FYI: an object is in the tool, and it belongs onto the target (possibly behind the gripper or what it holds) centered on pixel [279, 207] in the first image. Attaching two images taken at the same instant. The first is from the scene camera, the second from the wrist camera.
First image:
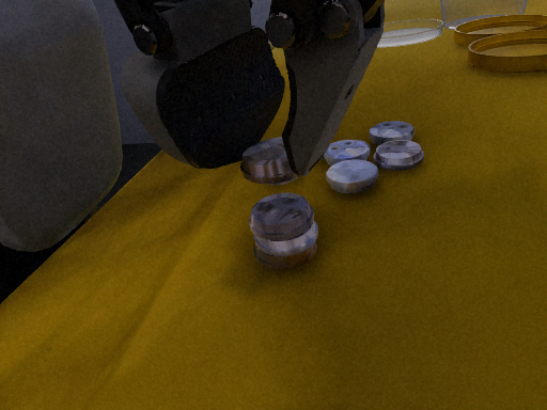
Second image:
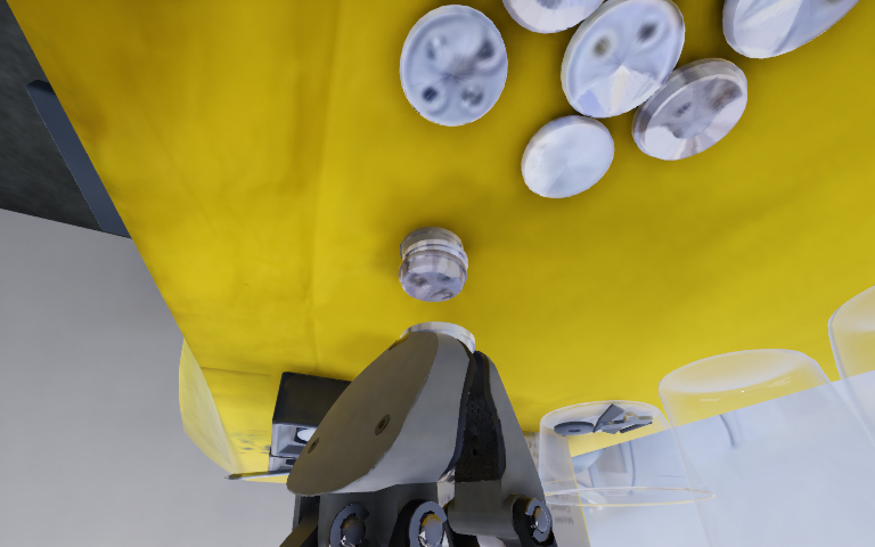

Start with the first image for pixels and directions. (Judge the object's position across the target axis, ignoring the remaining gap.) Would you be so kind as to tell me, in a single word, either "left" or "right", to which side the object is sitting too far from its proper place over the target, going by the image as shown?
right
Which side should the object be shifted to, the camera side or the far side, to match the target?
The far side, 5 mm.
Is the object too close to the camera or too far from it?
Too close
